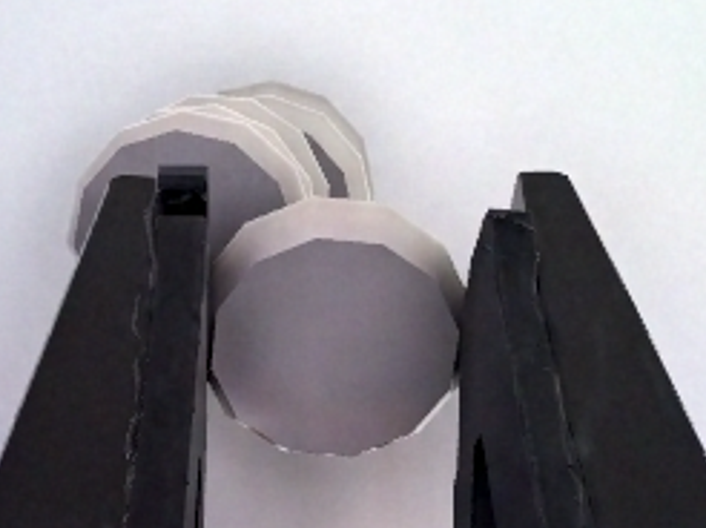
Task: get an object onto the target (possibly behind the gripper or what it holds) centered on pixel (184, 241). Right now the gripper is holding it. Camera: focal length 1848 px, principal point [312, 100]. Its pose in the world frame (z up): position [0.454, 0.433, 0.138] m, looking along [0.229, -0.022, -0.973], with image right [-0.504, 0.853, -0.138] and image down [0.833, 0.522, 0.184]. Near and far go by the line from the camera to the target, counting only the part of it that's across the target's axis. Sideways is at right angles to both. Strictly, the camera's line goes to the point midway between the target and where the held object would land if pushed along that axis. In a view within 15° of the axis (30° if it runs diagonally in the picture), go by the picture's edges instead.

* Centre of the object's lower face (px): [332, 312]
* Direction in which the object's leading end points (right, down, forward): [-0.02, -0.36, 0.93]
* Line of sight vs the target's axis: 19°
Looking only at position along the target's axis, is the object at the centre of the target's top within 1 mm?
No
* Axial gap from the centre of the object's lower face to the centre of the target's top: 8.0 mm
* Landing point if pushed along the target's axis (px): [348, 275]
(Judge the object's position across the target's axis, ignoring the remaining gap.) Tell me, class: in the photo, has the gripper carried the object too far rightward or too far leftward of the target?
It has carried it too far rightward.
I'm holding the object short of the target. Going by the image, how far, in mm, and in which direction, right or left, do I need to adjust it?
10.1 mm, left
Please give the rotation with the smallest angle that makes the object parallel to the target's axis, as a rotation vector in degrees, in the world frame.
[13, -5, 0]
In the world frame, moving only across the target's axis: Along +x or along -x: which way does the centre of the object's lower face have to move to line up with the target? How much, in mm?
+x, 3.8 mm
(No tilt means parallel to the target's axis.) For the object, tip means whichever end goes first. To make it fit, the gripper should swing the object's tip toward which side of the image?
Right
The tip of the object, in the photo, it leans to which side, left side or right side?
left
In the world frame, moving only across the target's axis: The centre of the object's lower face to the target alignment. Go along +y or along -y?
-y
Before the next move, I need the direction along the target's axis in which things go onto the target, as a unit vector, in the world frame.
[0.00, 0.00, -1.00]
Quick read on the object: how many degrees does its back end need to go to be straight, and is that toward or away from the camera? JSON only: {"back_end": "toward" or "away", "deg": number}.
{"back_end": "toward", "deg": 5}
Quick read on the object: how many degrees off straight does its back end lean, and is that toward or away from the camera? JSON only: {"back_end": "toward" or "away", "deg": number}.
{"back_end": "away", "deg": 5}
